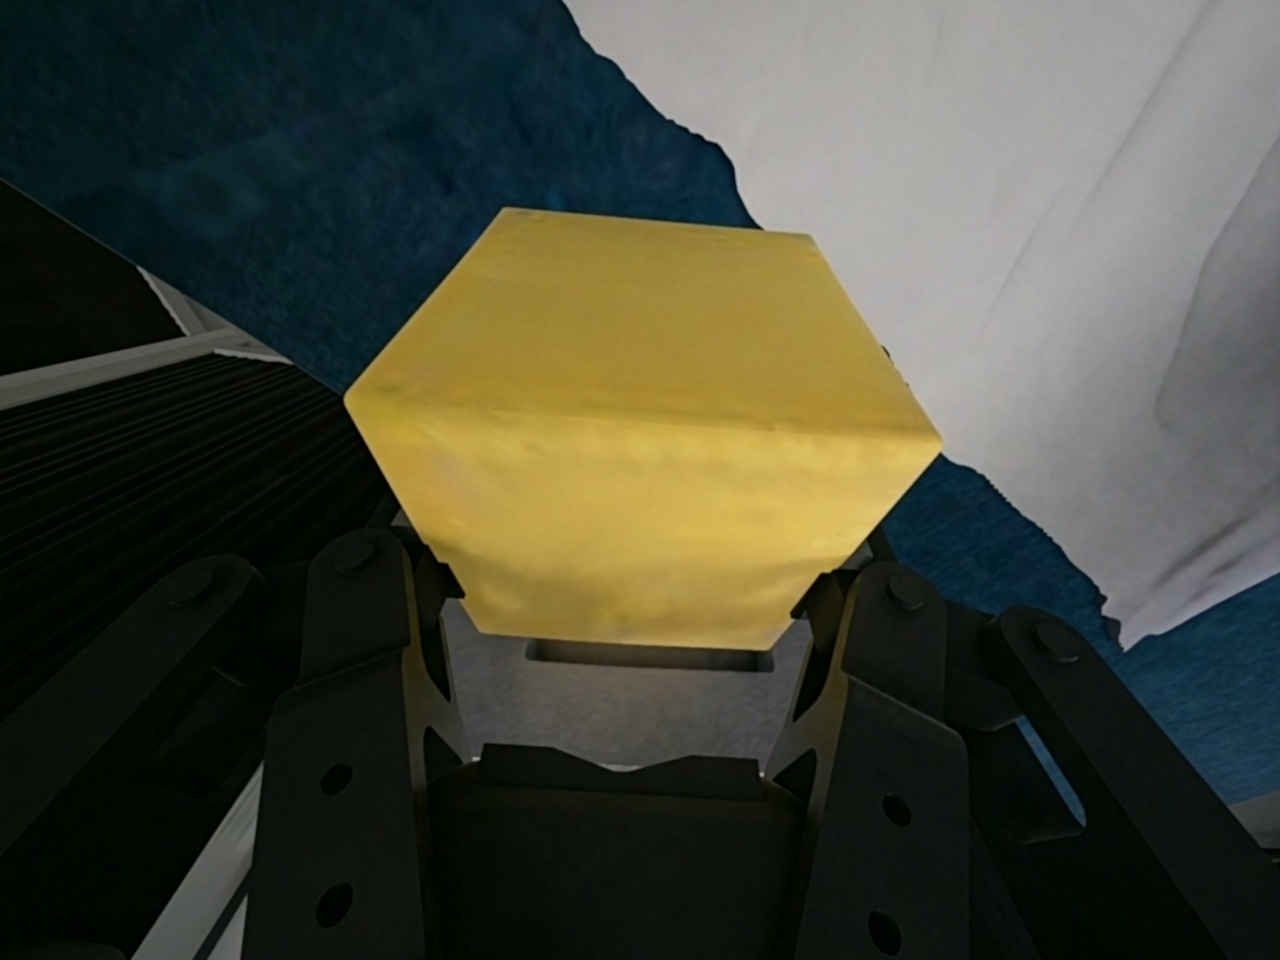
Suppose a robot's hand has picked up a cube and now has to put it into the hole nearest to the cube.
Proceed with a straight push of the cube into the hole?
Not yet. Tilt the cube's tail end 8° toward the viewer, pivoting on its leading end. Shift the cube 8.0 mm to the right and 4.5 mm away from the viewer. Then guide it straight in.
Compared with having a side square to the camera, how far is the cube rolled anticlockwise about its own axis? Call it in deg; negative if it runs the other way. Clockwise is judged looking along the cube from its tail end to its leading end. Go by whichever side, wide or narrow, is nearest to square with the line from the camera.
1
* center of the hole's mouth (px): (653, 551)
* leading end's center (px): (632, 525)
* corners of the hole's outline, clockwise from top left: (561, 457), (750, 470), (775, 675), (524, 661)
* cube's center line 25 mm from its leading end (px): (637, 468)
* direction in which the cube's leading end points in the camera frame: [-0.07, 0.66, 0.75]
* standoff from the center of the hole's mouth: 26.1 mm
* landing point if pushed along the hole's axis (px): (629, 560)
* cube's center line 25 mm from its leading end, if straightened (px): (636, 479)
